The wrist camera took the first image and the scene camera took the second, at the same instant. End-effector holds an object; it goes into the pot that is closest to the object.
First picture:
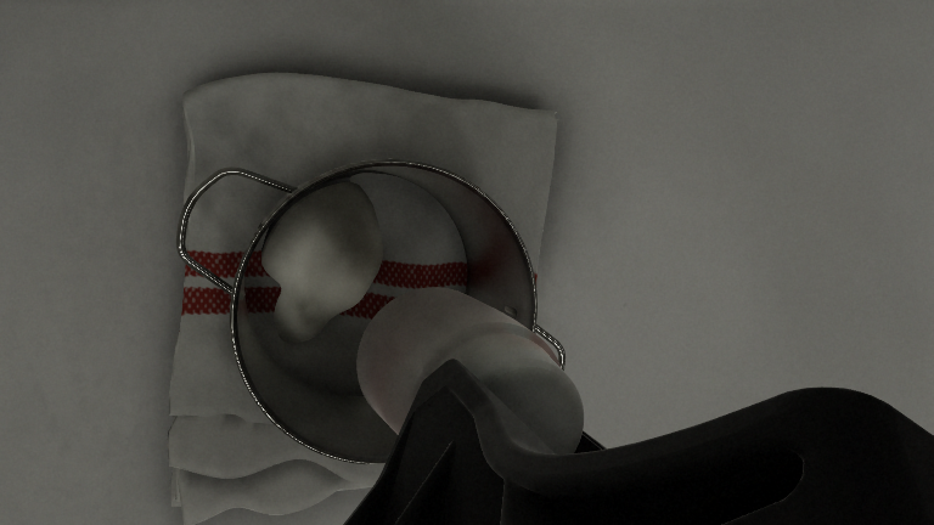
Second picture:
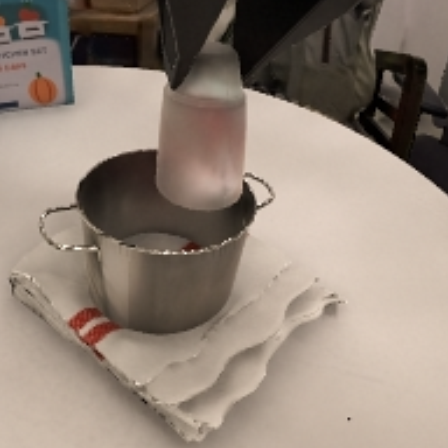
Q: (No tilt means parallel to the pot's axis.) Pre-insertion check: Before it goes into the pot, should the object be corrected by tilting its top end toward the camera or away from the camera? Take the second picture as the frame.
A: Its top end should be tilted 2° away from the camera.
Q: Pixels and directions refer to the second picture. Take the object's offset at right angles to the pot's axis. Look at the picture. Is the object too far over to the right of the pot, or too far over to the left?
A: right
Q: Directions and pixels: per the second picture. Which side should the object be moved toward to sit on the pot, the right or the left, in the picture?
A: left
